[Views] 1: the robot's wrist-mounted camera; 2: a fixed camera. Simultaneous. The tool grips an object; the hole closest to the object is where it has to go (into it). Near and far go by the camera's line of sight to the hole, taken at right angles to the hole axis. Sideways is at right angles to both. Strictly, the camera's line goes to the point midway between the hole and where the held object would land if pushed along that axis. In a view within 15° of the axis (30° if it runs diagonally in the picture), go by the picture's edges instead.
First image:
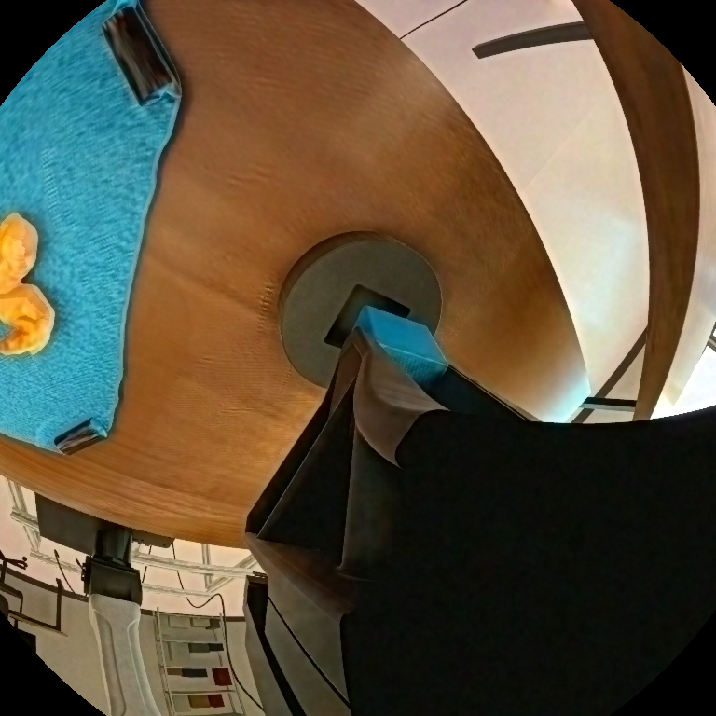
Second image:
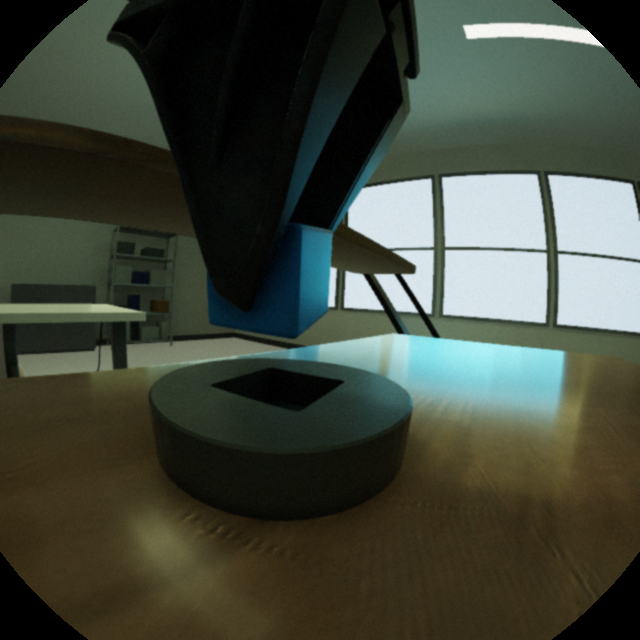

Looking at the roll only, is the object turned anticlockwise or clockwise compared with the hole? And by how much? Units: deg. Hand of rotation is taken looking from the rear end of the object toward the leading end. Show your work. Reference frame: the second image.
Across its leading end, its midline runs from [235, 313] to [315, 325]
Matched to the hole, that would run from [238, 311] to [312, 326]
So it's rolled about 8° anticlockwise
=> Anticlockwise, 8°

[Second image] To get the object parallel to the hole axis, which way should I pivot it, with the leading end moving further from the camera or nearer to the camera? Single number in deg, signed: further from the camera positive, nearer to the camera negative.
-13

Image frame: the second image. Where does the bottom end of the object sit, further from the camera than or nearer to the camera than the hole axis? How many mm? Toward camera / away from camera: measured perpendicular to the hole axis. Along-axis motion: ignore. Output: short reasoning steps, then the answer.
The second image: leading end at [272, 318], hole at [281, 384]
The first image: leading end at [382, 343], hole at [368, 325]
Let g be the gap along the axis, d the offset away from the second image's camera, and s the offset to the right in the second image
s ≈ -3.5 mm
In the second image it looks 20.3 mm out along the axis: 0.96 g + 0.3 d + 0.01 s = 20.3
In the first image it looks 0.4 mm across the axis (right is positive): 0.88 d - 0.48 s = 0.4
Solving: g = 21.6 mm, d = -1.5 mm
=> Nearer, 1.5 mm

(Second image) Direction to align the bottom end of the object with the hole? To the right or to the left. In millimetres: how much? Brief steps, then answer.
Leading end at [272, 318], hole at [281, 384]
Gap along the axis ≈ 21.7 mm
Pushed straight in, it lands at [270, 385]
Its miss has a component of 10.7 px to the left
Scale that way ≈ 3.03 px/mm
Offset = 10.7 / 3.03 = 3.5 mm
=> Right, 3.5 mm

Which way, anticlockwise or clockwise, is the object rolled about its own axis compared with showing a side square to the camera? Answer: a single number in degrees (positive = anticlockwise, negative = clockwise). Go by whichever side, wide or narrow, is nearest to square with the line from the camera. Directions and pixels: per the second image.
-27
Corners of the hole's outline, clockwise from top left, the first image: [356, 282], [411, 309], [378, 360], [322, 342]
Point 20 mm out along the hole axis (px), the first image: [384, 346]
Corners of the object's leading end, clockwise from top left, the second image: [206, 325], [257, 304], [329, 313], [296, 341]
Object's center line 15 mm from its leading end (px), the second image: [272, 271]
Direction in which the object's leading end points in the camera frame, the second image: [-0.05, 0.96, 0.28]
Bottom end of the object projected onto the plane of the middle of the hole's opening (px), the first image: [365, 319]
